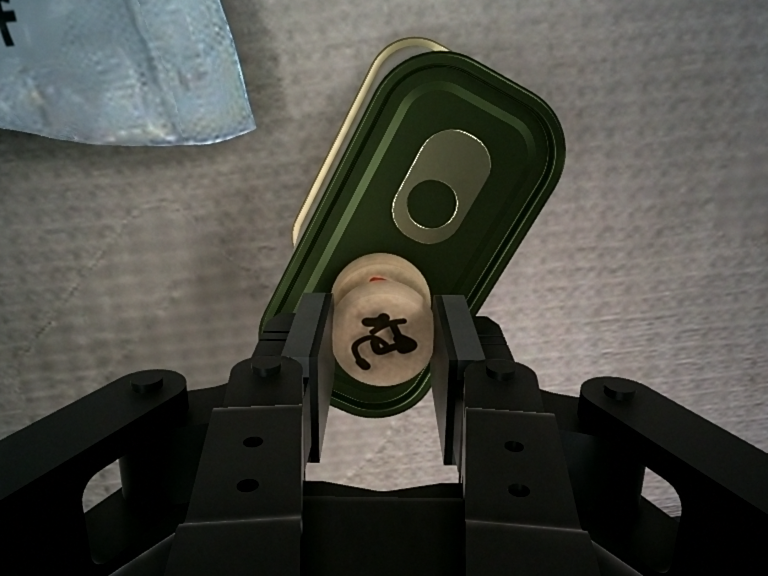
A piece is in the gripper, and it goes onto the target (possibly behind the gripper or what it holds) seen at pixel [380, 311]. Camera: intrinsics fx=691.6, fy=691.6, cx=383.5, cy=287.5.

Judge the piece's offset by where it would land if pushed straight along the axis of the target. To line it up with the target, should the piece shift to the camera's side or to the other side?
the camera's side
